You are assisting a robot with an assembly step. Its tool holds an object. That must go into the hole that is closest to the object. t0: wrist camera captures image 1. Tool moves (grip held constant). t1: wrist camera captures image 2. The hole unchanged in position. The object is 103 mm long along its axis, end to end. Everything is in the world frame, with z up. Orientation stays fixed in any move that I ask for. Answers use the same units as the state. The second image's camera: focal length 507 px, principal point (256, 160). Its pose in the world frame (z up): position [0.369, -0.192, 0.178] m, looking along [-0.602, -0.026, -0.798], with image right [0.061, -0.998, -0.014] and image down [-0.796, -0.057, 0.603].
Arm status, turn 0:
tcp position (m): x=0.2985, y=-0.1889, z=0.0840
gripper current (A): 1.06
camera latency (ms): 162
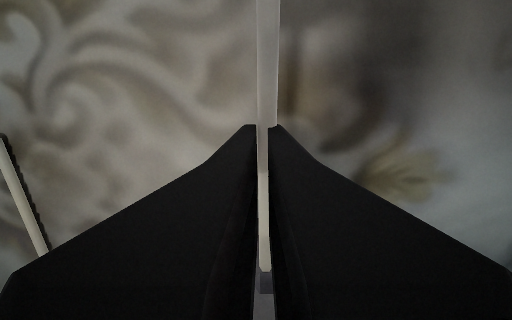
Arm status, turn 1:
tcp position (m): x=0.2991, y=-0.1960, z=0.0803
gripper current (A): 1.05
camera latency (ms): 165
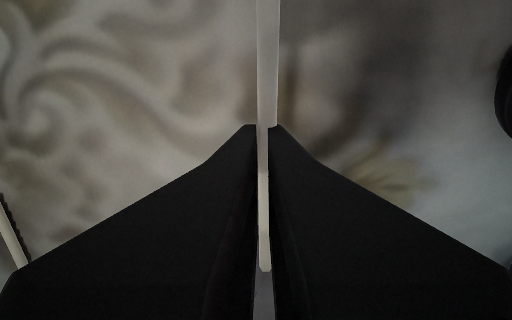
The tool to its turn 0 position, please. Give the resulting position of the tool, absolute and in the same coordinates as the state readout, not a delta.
x=0.2985, y=-0.1889, z=0.0840
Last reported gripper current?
1.05 A
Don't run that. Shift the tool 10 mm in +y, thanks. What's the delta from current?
x=0.0000, y=0.0100, z=0.0000
